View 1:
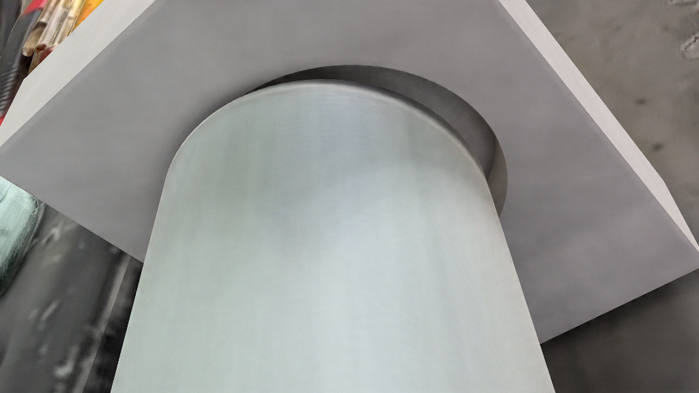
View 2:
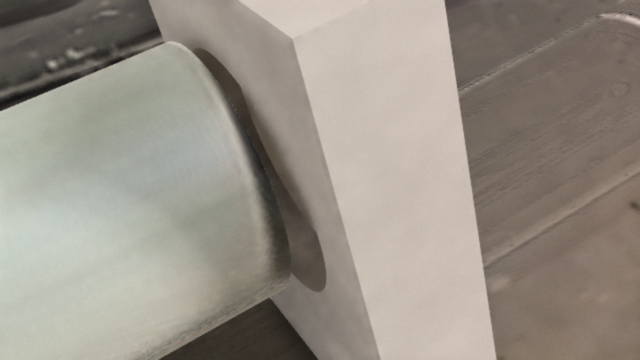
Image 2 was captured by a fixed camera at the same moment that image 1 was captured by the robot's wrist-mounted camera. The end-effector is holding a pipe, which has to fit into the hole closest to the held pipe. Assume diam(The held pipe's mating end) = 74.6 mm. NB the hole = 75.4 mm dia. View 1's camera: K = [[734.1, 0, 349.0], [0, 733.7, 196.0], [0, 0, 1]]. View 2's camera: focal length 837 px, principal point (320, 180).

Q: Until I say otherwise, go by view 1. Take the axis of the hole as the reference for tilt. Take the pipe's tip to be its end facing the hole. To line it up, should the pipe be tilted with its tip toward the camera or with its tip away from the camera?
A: Tilt it 5° with its tip toward the camera.
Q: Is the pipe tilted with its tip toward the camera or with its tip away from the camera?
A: It's tilted 5° with its tip away from the camera.
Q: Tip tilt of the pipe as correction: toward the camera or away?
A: As correction, the tip should be tilted 5° toward the camera.
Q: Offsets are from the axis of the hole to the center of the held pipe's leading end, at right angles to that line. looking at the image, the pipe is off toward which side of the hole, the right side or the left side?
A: the left side
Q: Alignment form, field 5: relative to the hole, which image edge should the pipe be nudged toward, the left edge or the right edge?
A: Right edge
